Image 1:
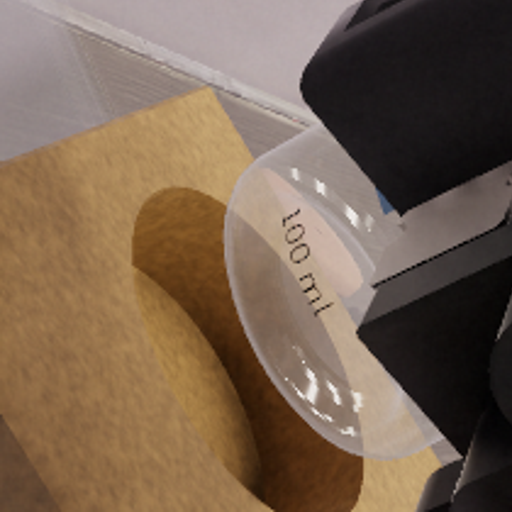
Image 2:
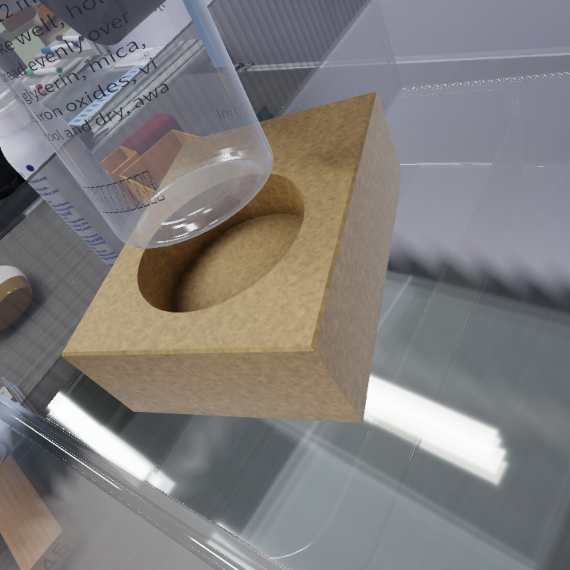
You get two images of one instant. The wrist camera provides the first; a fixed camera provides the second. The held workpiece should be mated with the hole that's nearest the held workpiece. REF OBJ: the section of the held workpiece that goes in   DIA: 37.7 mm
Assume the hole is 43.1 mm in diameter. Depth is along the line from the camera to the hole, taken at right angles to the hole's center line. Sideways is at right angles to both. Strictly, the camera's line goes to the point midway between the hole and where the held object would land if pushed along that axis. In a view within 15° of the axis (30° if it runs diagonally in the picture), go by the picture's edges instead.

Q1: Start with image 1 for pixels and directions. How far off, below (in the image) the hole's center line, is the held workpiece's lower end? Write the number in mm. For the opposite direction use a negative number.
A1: 0.1

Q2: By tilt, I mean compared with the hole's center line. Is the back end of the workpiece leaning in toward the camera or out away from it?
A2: toward

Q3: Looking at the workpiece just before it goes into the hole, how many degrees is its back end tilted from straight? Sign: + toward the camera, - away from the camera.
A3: +8°

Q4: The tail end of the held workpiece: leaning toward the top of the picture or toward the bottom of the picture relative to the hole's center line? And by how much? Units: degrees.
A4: Down, 2 degrees

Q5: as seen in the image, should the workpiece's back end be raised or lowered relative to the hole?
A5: it should be raised.

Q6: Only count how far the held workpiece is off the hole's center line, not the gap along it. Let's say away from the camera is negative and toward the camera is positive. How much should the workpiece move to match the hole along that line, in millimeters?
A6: -1.9 mm

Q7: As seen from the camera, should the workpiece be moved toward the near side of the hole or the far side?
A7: far
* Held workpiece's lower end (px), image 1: [325, 310]
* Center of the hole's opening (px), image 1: [255, 350]
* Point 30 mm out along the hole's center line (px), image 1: [480, 216]
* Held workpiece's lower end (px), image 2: [198, 198]
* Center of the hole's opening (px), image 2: [217, 236]
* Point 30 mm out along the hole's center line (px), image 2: [139, 126]
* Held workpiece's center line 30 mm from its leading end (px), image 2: [120, 64]
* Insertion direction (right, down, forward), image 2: [0.40, 0.63, 0.67]
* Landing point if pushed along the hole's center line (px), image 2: [220, 230]
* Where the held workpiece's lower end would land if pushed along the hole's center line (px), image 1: [249, 354]

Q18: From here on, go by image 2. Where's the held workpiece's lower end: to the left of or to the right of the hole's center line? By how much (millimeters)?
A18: Right, 1.3 mm

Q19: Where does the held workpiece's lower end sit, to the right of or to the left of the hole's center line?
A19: Right

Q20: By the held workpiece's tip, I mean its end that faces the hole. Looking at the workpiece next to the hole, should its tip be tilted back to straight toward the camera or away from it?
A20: Its tip should be tilted back away from the camera.

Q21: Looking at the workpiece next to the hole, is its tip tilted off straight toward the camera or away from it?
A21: Its tip is tilted off toward the camera.
